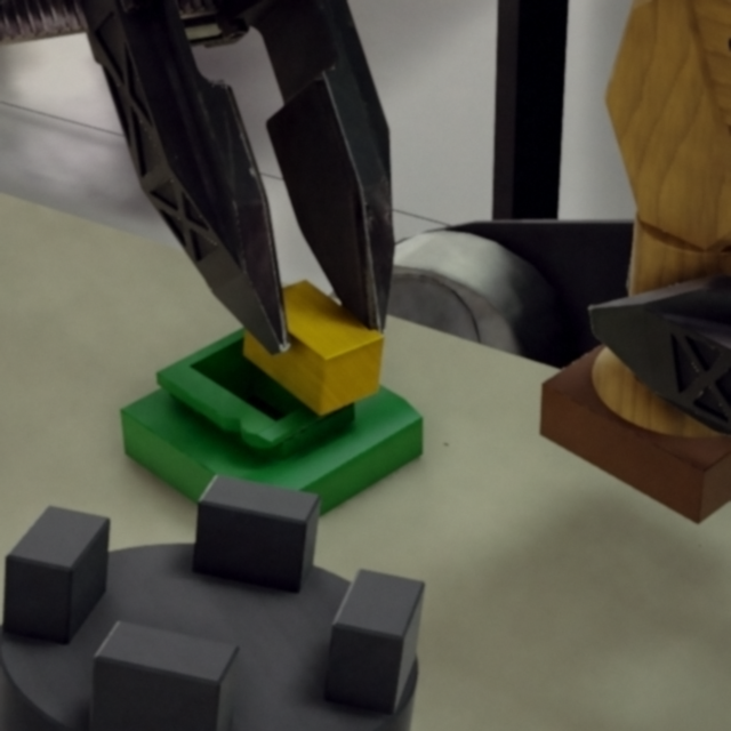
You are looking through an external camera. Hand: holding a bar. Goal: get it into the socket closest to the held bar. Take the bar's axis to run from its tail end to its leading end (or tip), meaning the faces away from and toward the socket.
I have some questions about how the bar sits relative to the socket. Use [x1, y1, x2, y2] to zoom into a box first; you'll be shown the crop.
[150, 190, 500, 540]
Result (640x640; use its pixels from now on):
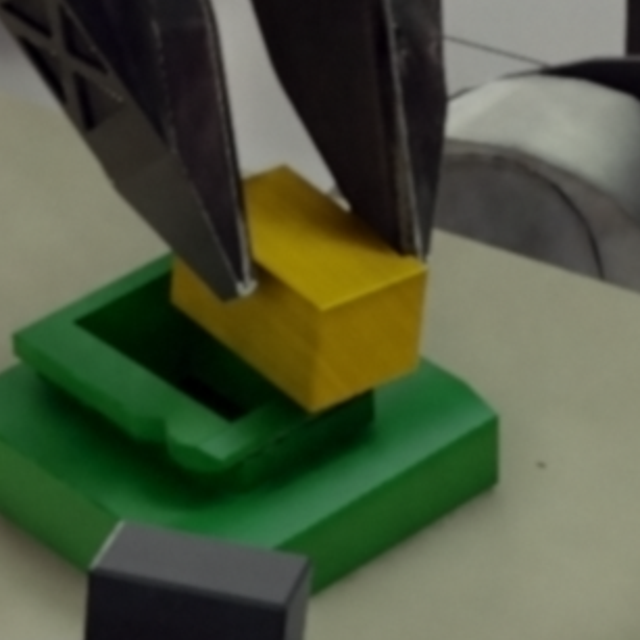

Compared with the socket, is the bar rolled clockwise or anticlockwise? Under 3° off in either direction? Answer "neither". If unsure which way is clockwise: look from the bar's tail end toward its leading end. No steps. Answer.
Clockwise

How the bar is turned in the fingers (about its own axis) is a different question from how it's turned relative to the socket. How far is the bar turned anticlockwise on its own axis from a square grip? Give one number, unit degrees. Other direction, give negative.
9

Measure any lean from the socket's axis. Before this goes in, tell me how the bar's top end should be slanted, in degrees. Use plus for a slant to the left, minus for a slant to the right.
+6°

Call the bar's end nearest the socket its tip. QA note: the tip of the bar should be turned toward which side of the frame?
Right

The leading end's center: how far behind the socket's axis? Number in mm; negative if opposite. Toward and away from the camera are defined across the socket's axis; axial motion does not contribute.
-2.7

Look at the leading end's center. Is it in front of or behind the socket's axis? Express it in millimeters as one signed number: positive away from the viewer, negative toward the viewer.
-2.7

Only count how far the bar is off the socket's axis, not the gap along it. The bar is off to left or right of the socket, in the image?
Right
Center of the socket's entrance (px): (207, 340)
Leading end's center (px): (293, 337)
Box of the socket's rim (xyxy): [69, 260, 348, 424]
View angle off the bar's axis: 55°
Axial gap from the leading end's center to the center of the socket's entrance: 1.7 mm
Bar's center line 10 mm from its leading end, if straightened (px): (290, 264)
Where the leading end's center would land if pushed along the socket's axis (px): (293, 349)
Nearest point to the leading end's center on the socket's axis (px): (206, 328)
